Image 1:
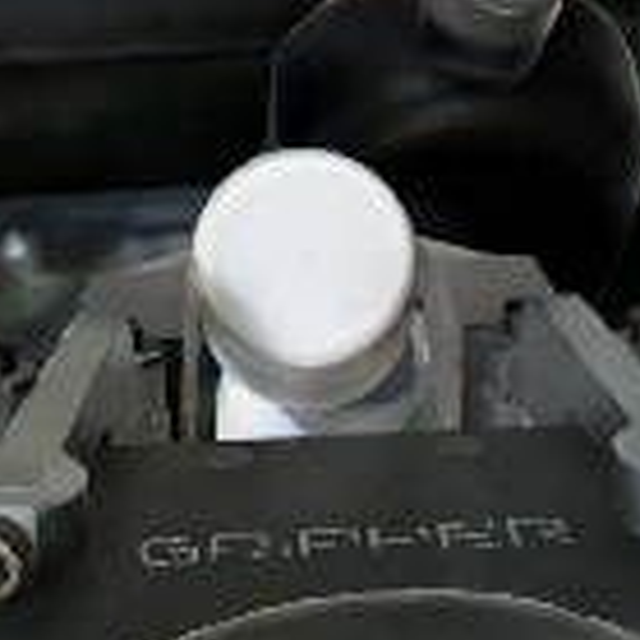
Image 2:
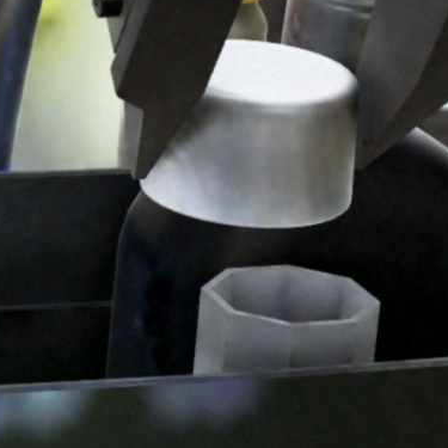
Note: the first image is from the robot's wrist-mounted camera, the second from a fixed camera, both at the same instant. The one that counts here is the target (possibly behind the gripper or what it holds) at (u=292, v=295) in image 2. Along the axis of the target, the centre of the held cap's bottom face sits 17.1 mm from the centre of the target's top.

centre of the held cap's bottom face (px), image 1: [304, 301]
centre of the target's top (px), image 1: [357, 337]
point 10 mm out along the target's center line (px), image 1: [362, 314]
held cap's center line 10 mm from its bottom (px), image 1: [307, 277]
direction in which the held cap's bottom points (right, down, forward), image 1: [-0.04, 0.54, 0.84]
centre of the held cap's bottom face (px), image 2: [245, 191]
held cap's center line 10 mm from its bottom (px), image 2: [251, 128]
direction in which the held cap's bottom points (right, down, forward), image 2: [-0.08, 0.93, 0.35]
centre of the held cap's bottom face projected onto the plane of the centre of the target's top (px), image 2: [235, 297]
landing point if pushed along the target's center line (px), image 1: [299, 341]
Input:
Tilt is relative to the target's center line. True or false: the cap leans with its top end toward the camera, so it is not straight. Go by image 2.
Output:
True
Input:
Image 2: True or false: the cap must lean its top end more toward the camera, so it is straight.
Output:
False
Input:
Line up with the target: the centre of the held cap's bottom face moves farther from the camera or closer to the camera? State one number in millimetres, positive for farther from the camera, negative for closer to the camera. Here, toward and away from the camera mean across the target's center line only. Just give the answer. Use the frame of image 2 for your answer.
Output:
4
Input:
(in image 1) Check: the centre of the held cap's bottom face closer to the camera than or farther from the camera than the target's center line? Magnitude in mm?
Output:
2 mm closer
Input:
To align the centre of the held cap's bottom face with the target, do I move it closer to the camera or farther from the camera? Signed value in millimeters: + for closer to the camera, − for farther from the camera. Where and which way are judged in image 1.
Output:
-2
